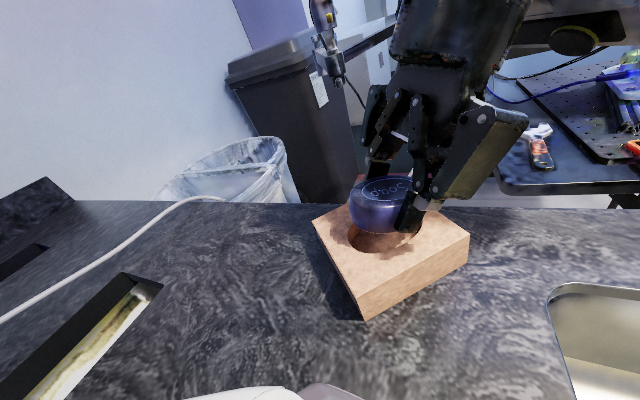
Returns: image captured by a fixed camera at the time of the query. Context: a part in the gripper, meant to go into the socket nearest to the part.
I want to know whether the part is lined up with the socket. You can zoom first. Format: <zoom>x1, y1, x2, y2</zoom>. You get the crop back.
<zoom>300, 150, 460, 310</zoom>
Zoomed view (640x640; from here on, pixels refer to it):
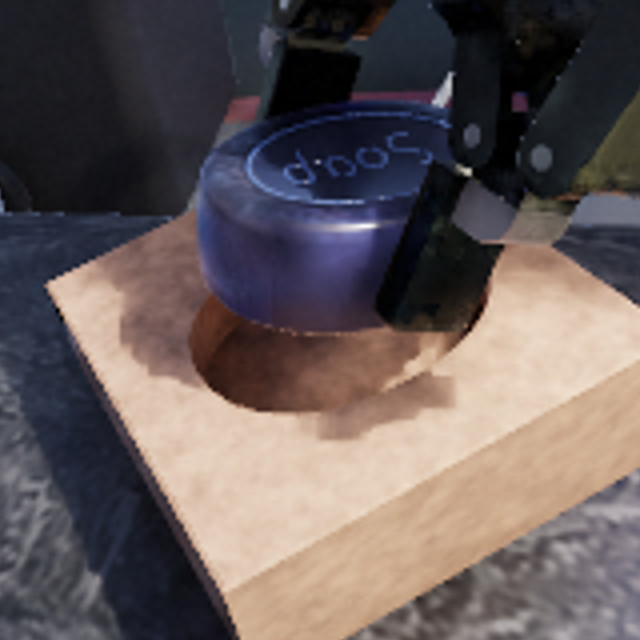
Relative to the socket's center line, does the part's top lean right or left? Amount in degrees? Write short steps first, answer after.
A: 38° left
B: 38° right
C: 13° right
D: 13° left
Leading end at (346, 257)
20 mm back along its center line: (354, 188)
If it were straight, that would be at (334, 195)
The difference has a component of 20.4 px right
At about 4.49 px/mm, that's 20.4 / 4.49 = 4.5 mm
Its top leans asin(4.5 / 20) = 13° that way, so its leading end points left
So: C
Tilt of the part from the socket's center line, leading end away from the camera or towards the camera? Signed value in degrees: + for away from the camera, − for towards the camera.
-6
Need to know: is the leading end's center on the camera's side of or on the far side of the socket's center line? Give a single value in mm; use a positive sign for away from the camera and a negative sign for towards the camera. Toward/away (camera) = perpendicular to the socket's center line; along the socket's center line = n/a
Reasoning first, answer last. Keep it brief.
Leading end at (346, 257), socket at (335, 307)
Gap along the axis ≈ 13.5 mm
Pushed straight in, it lands at (353, 296)
Its miss has a component of 7.5 px away from the camera
Scale that way ≈ 2.87 px/mm
Offset = 7.5 / 2.87 = 2.6 mm
So: 2.6
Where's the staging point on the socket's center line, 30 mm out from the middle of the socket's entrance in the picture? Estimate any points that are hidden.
(317, 217)
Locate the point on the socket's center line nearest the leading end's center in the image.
(327, 268)
